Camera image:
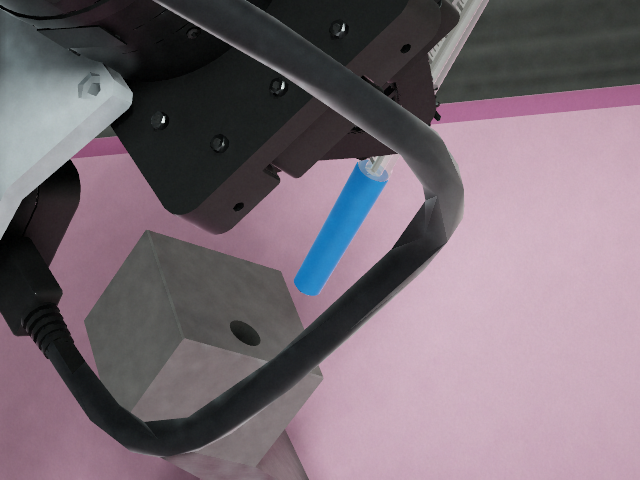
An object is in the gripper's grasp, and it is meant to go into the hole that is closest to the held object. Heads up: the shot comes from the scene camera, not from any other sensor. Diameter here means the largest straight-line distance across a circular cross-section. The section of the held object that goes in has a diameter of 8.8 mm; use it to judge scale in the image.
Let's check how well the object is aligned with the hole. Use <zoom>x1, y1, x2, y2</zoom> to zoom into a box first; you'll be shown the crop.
<zoom>100, 130, 390, 420</zoom>
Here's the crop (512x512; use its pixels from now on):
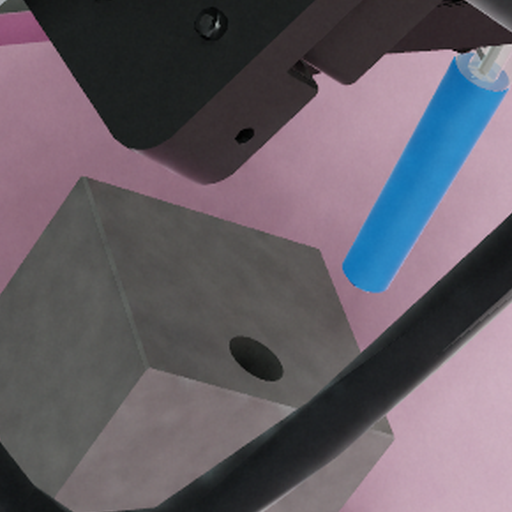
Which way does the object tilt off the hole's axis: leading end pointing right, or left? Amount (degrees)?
right, 6 deg
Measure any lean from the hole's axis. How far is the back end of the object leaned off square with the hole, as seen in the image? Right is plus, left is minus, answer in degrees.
-6°
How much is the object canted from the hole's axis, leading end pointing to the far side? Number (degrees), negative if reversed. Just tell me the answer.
+7
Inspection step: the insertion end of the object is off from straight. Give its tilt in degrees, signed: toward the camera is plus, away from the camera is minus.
-7°
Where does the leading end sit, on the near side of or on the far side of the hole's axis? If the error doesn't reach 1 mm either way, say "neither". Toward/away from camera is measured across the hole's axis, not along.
near side
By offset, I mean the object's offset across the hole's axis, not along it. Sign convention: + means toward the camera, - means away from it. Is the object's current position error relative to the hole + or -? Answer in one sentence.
The error is +.
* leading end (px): (363, 278)
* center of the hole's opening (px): (256, 358)
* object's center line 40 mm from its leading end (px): (479, 76)
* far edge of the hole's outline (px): (265, 346)
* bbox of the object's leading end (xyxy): [339, 260, 387, 296]
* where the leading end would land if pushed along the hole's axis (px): (282, 386)
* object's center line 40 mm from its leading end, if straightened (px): (511, 80)
